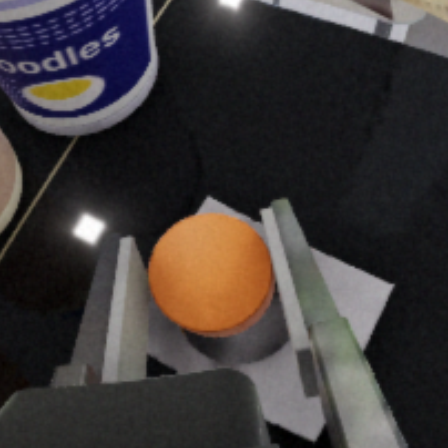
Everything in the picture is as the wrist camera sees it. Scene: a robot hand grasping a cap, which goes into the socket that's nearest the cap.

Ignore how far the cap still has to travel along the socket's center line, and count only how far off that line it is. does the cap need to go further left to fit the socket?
no
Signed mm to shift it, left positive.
-6 mm
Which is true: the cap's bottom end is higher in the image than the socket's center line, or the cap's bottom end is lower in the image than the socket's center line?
Higher
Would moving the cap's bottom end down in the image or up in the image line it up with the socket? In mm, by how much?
Down, 6 mm
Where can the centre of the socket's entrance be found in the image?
(238, 304)
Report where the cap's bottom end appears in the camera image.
(217, 281)
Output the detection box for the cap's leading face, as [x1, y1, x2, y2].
[161, 228, 274, 337]
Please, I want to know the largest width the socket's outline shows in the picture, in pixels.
125 px
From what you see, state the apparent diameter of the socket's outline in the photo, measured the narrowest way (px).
117 px
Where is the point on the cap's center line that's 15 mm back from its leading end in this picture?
(210, 272)
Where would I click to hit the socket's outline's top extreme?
(237, 246)
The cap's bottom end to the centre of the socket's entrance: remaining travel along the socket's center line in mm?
Hard to tell from nearly end-on: probably 0 to 9 mm. A side view would help.
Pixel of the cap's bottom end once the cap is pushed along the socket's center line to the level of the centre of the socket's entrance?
(218, 286)
